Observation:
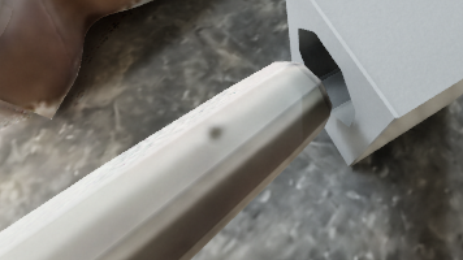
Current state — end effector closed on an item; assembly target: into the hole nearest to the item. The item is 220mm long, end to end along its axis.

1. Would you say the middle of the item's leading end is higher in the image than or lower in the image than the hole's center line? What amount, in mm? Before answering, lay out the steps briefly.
Leading end at (308, 89), hole at (324, 78)
Gap along the axis ≈ 5.2 mm
Pushed straight in, it lands at (323, 81)
Its miss has a component of 2.1 px toward the bottom of the picture
Scale that way ≈ 3.42 px/mm
Offset = 2.1 / 3.42 = 0.6 mm
Answer: Lower, 0.6 mm
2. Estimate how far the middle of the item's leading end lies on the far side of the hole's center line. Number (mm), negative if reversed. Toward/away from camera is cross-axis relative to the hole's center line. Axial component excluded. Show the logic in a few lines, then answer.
Leading end at (308, 89), hole at (324, 78)
Gap along the axis ≈ 5.2 mm
Pushed straight in, it lands at (323, 81)
Its miss has a component of 1.7 px to the far side
Scale that way ≈ 0.93 px/mm
Offset = 1.7 / 0.93 = 1.8 mm
Answer: 1.8
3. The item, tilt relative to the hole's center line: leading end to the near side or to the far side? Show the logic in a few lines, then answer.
If it were straight, the item would be seen about 78° from end-on
It's seen about 62° from end-on
Its tail end leans 78 - 62 = 16° to the near side, so its leading end points to the far side
Answer: Far side
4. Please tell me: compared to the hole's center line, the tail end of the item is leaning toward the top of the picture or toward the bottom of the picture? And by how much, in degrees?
Down, 9 degrees
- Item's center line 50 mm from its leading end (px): (135, 223)
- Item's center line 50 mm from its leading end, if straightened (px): (131, 181)
